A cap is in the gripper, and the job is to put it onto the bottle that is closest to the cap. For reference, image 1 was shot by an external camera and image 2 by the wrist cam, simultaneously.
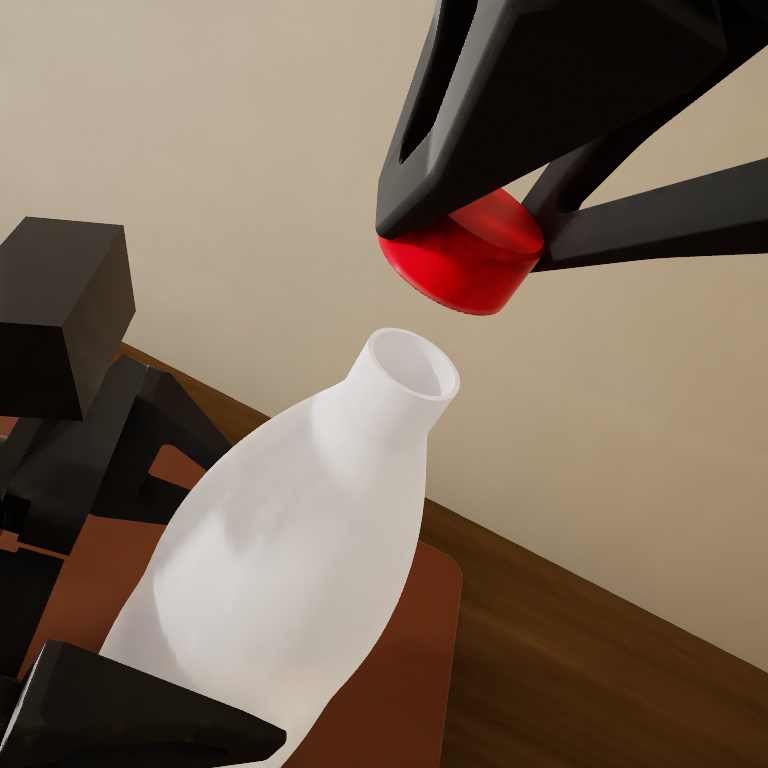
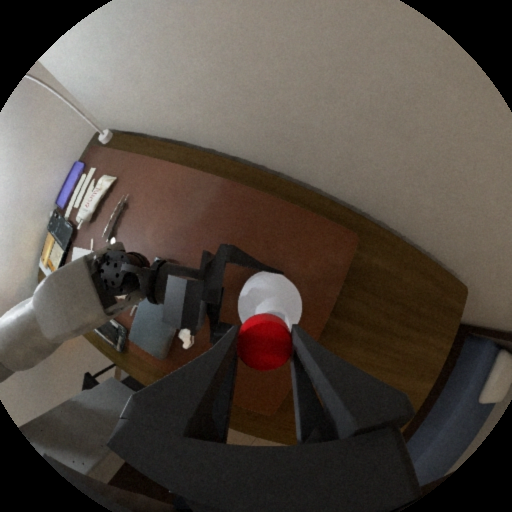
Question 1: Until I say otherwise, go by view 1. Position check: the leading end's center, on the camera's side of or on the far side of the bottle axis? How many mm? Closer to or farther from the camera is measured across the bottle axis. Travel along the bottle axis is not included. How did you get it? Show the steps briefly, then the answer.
View 1: leading end at (442, 264), bottle at (415, 362)
View 2: leading end at (264, 337), bottle at (274, 326)
Let g be the gap along the axis, d the offset away from view 1's camera, and s the offset to the right in view 1
s ≈ -6.2 mm
In view 1 it looks 20.4 mm out along the axis: 0.85 g + 0.52 d + 0.01 s = 20.4
In view 2 it looks 5.5 mm out along the axis: 0.26 g - 0.69 d + 0.67 s = 5.5
Solving: g = 26.5 mm, d = -4.0 mm
Answer: 4.0 mm to the camera's side

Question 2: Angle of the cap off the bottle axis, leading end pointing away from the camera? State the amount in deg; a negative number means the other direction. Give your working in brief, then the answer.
If it were straight, the cap would be seen about 67° from end-on
It's seen about 64° from end-on
Its tail end leans 67 - 64 = 3° towards the camera, so its leading end points away from the camera
Answer: 3

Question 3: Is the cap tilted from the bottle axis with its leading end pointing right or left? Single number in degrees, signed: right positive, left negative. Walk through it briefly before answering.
Leading end at (442, 264)
10 mm back along its center line: (468, 226)
If it were straight, that would be at (466, 224)
The difference has a component of 2.1 px right
At about 4.97 px/mm, that's 2.1 / 4.97 = 0.4 mm
Its tail end leans asin(0.4 / 10) = 2° that way, so its leading end points left
Answer: -2
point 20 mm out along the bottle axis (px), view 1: (456, 296)
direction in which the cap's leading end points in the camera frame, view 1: [-0.45, 0.65, 0.61]
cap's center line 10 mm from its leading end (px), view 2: (264, 343)
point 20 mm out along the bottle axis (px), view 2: (276, 333)
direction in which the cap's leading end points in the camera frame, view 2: [0.02, 0.03, 1.00]
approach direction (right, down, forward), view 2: [0.03, 0.09, 1.00]
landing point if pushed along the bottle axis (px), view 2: (264, 326)
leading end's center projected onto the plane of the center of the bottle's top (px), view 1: (387, 356)
